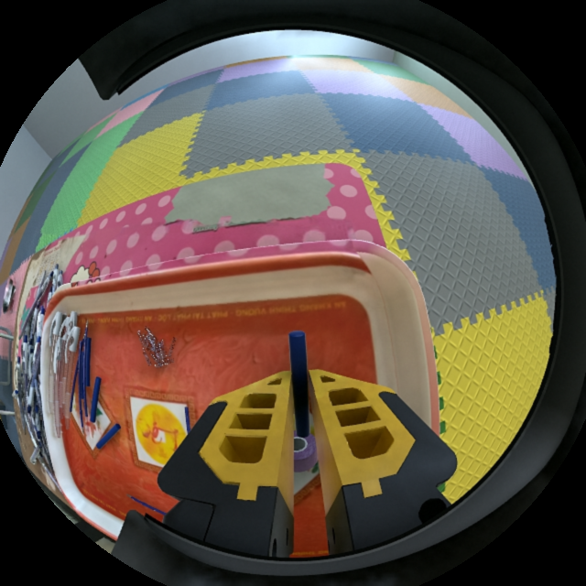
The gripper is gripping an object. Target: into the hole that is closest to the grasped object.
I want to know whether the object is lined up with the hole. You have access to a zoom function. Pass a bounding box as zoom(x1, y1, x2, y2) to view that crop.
zoom(260, 380, 380, 500)
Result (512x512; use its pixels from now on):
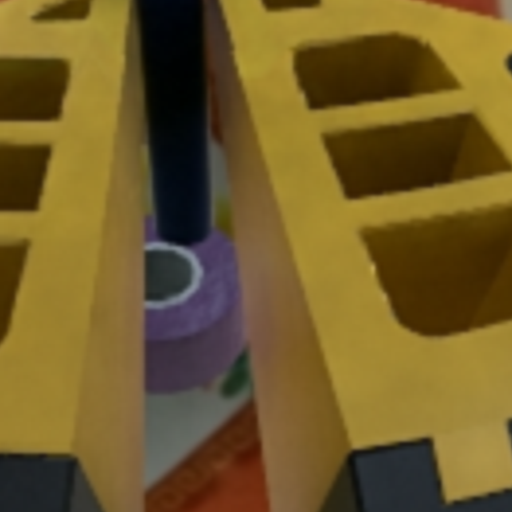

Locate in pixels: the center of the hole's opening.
(157, 274)

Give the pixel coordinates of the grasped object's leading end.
(184, 228)

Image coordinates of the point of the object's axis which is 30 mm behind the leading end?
(171, 27)

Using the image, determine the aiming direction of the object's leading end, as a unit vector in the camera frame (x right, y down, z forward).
[0.06, 0.98, 0.17]

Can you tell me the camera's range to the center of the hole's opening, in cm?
13.9 cm

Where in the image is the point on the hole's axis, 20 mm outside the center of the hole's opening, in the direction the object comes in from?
(144, 181)

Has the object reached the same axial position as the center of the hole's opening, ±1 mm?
no

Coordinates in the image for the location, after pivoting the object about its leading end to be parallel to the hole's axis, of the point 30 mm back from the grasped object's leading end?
(163, 36)

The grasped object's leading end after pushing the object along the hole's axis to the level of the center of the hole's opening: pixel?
(194, 325)

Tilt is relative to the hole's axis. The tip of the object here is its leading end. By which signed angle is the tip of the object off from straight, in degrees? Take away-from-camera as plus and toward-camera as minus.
-3°

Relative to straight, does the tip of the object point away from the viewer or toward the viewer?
toward

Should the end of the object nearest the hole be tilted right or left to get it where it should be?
right

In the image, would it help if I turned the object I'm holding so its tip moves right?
Yes

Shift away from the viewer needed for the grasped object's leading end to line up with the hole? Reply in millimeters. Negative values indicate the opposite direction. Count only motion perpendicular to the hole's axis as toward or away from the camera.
9.8
